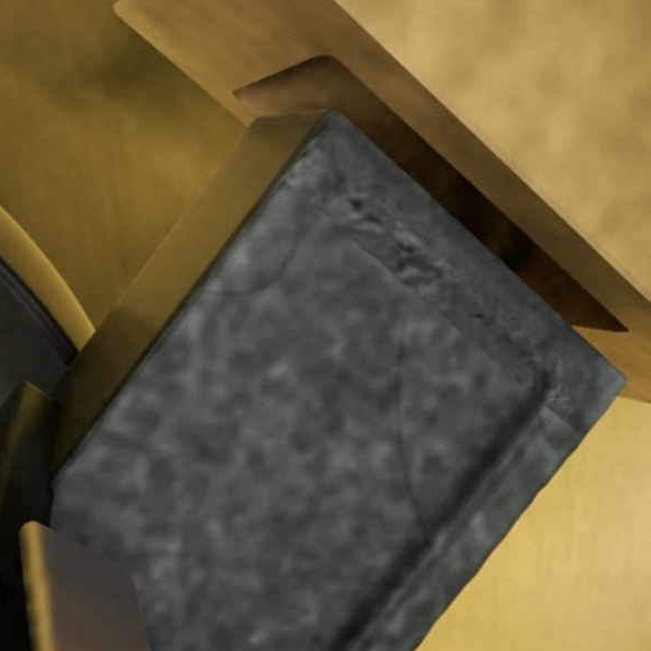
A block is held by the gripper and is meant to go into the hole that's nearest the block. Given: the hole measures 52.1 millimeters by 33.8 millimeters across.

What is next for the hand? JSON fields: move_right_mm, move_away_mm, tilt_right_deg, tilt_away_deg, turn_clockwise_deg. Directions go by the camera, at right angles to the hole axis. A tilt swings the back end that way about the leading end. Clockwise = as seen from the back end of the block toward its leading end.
{"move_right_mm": -4.2, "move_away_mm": 4.7, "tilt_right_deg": 3, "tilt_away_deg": -5, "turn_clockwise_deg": 0}
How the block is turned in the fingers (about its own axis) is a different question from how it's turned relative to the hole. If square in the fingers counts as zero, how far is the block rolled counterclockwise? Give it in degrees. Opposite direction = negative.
1
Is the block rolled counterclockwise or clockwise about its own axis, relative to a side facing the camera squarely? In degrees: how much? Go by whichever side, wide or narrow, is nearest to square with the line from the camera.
Clockwise, 24°
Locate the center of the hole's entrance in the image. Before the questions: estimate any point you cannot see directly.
[421, 207]
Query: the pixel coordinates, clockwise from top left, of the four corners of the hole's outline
[229, 92], [328, 50], [634, 335], [484, 312]
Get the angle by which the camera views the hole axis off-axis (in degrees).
72°
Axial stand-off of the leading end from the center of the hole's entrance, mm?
3.8 mm
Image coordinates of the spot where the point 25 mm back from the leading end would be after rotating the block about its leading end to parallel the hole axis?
[325, 403]
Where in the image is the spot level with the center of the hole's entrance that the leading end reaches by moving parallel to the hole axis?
[455, 215]
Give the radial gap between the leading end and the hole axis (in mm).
6.3 mm
